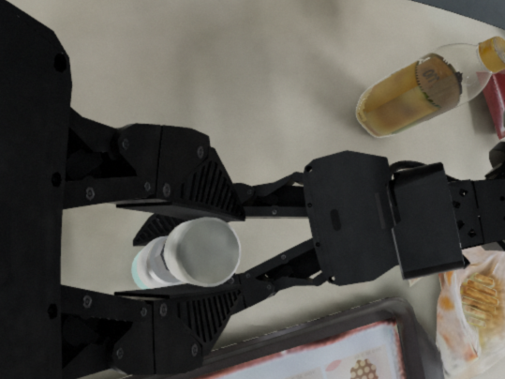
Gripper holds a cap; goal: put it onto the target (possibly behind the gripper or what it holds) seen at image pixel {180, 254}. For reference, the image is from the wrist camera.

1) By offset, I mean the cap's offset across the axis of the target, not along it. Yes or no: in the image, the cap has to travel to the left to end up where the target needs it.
No
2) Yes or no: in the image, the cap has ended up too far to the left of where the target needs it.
Yes
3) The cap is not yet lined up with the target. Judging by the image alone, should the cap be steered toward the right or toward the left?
Toward the right
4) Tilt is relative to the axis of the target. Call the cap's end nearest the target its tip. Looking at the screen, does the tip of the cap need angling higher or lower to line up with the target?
Lower
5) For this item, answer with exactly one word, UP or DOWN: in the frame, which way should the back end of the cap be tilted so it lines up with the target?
UP
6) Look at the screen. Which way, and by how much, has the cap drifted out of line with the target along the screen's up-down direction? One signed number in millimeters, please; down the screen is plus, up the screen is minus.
+5.3 mm
